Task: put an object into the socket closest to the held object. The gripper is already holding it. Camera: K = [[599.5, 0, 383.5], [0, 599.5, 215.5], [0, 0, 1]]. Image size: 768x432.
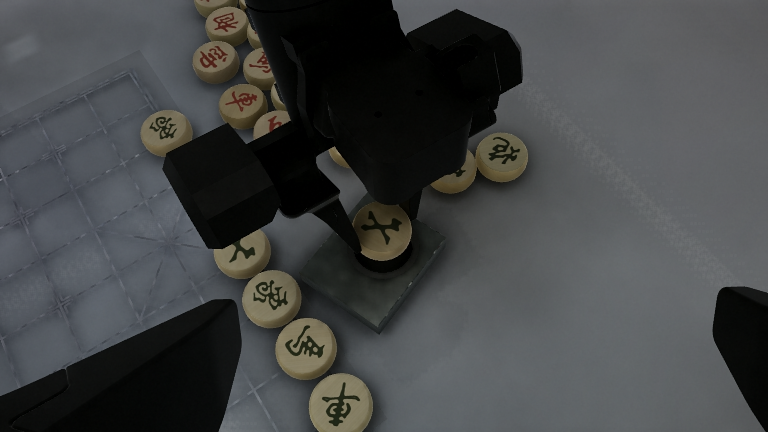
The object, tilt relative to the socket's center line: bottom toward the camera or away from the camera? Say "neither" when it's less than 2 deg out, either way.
Away

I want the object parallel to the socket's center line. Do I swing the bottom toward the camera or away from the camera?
Toward

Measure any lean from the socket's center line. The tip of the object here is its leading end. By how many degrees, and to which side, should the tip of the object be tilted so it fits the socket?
4° to the right

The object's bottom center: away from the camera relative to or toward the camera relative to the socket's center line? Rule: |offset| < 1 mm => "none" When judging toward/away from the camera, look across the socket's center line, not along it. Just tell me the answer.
Toward

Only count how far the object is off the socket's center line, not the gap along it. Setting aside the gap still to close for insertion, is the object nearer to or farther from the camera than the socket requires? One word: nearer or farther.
nearer
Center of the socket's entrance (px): [382, 245]
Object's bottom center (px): [381, 234]
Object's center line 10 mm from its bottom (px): [381, 228]
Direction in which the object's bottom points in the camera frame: [-0.03, 0.41, 0.91]
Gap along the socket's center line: 17.9 mm
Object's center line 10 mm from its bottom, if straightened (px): [380, 227]
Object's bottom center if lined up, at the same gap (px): [381, 232]
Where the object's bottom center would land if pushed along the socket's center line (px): [382, 247]
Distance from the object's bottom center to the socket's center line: 1.6 mm
